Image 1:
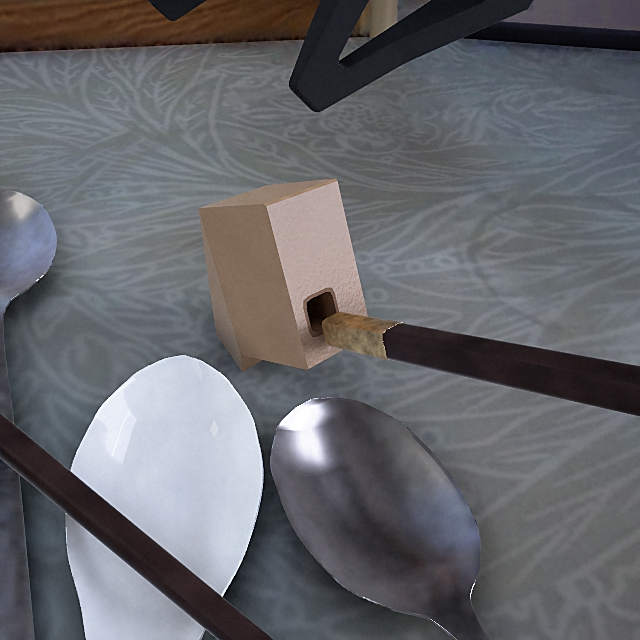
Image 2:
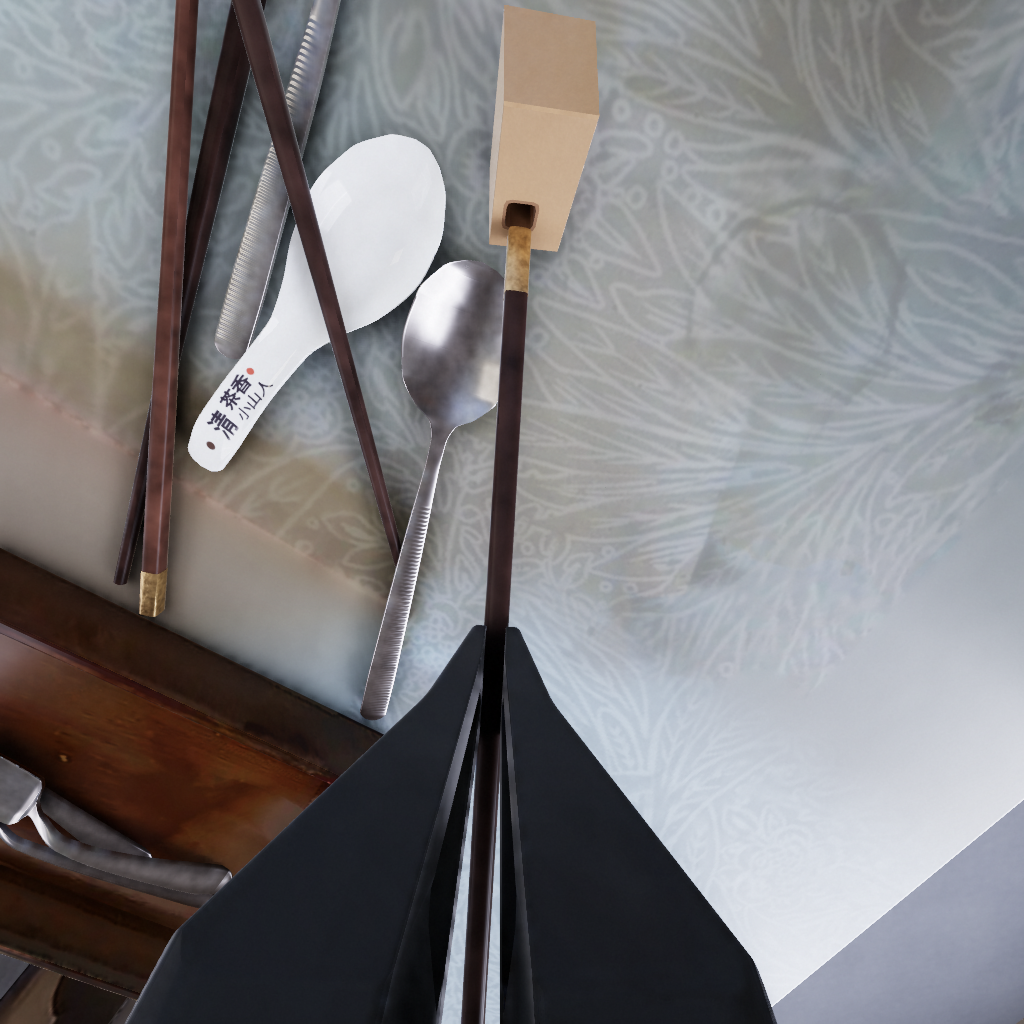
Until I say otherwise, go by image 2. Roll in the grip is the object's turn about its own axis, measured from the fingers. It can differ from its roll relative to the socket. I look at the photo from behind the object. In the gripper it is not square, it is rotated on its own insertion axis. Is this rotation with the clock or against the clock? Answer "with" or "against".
with
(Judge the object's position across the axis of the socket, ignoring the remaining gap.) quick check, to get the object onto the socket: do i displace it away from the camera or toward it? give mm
toward the camera, 4 mm
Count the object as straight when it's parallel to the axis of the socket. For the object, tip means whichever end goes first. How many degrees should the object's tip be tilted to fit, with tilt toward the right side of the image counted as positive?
-3°
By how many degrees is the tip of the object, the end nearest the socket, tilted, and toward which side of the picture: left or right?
3° to the right
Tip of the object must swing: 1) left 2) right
1
